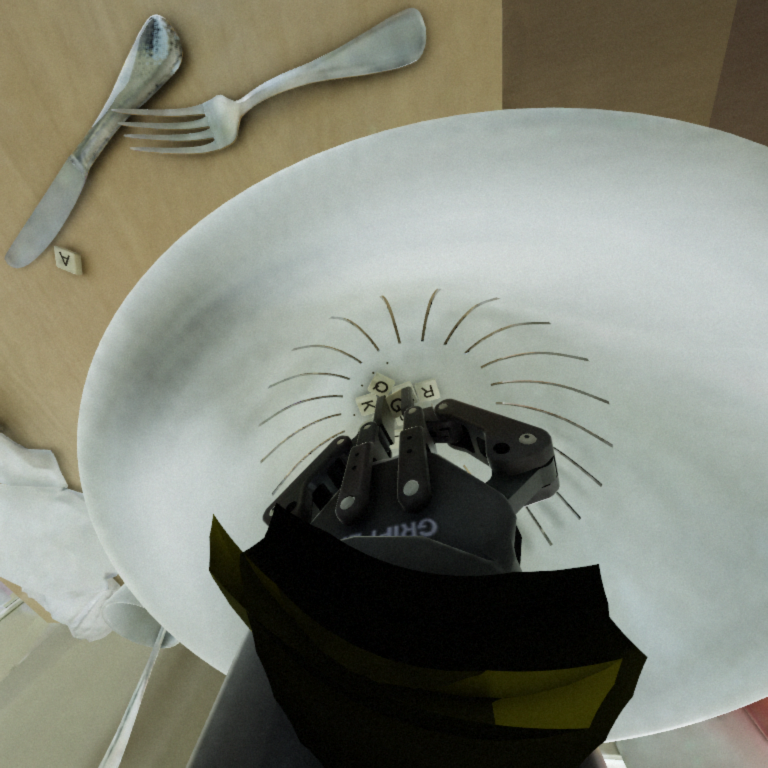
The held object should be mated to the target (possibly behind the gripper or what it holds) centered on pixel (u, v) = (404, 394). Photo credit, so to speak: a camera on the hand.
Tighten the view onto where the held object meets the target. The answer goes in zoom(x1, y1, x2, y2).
zoom(340, 350, 440, 450)
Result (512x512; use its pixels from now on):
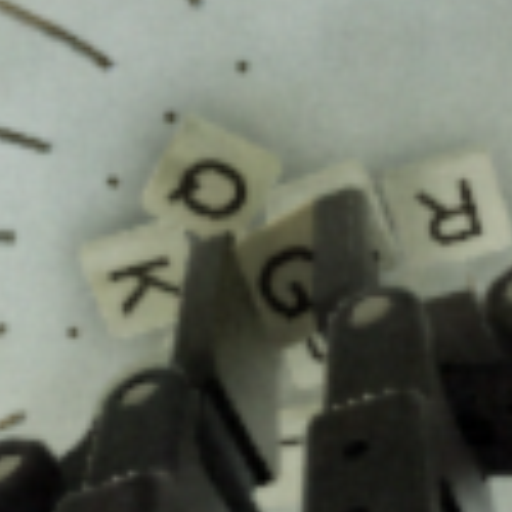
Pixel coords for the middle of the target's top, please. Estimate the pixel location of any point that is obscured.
(329, 230)
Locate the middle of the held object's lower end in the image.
(297, 270)
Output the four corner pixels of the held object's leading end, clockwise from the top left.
(216, 250), (317, 191), (380, 290), (279, 346)
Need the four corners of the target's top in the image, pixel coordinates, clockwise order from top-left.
(258, 202), (360, 163), (399, 258), (299, 293)
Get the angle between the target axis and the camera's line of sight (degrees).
23 degrees
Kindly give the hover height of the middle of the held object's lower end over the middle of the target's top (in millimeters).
20 mm
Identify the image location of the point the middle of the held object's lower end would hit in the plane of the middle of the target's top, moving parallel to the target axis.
(300, 222)
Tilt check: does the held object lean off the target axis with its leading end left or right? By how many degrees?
Hard to tell from this view: probably between 4 degrees left and 25 degrees right. A closer look or another angle would help.
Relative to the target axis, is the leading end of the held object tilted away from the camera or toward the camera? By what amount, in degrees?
Unclear from this view: probably between 0 degrees and 29 degrees away. I'd look again from closer, or from another side.
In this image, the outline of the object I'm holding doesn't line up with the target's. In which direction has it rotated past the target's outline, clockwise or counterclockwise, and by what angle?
Counterclockwise, 10°.
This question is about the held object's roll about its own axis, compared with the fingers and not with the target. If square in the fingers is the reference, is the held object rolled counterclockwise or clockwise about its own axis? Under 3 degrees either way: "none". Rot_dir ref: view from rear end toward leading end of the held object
counterclockwise
